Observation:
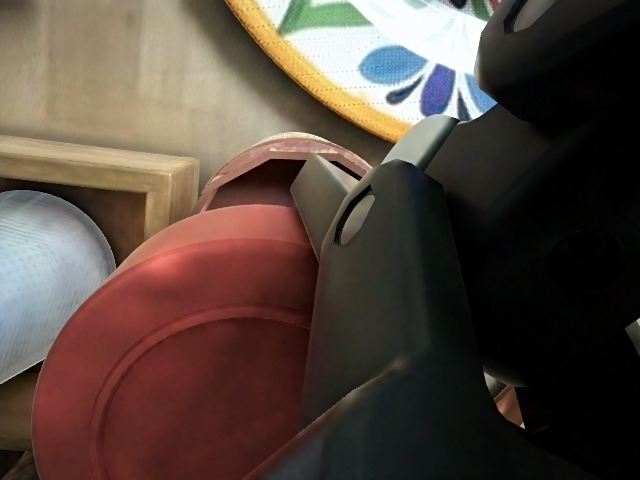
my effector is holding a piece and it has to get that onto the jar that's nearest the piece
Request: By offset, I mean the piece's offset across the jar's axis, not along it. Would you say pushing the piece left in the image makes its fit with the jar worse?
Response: Yes
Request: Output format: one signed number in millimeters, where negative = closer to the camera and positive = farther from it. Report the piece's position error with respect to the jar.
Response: 10
